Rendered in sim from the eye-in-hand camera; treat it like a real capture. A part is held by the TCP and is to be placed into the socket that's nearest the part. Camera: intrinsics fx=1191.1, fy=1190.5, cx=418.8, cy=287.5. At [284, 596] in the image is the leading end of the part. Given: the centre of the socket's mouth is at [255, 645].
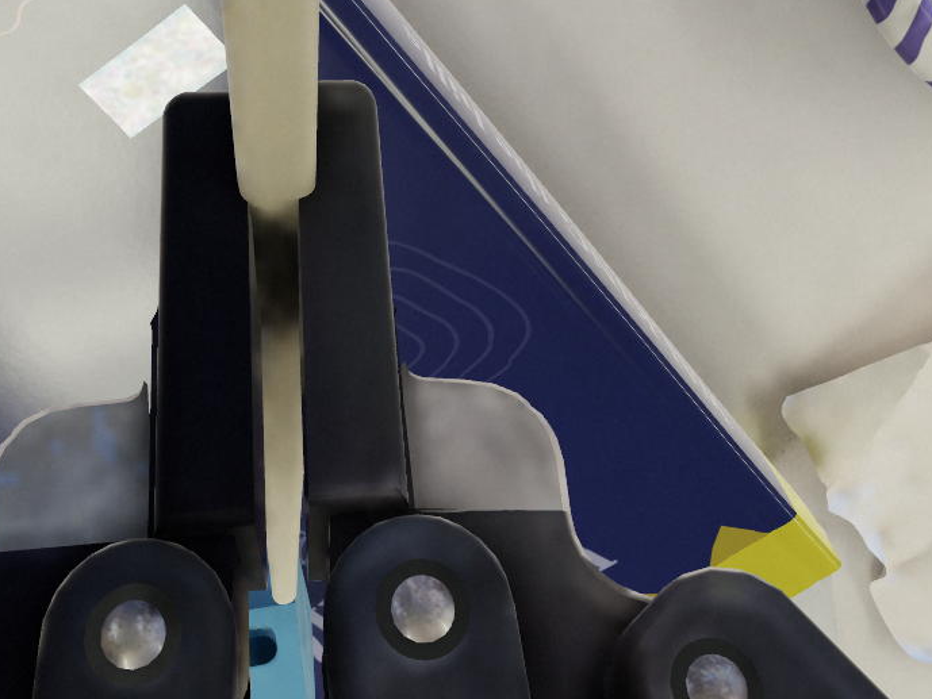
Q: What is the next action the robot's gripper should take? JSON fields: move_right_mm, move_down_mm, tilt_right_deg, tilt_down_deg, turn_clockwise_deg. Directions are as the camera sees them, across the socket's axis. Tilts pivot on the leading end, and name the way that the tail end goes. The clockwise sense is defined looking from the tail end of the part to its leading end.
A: {"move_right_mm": -5.9, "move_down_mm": 4.9, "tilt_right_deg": 0, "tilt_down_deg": 2, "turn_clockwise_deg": 0}
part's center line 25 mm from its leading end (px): [283, 561]
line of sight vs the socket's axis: 9.2 degrees
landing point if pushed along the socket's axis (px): [285, 621]
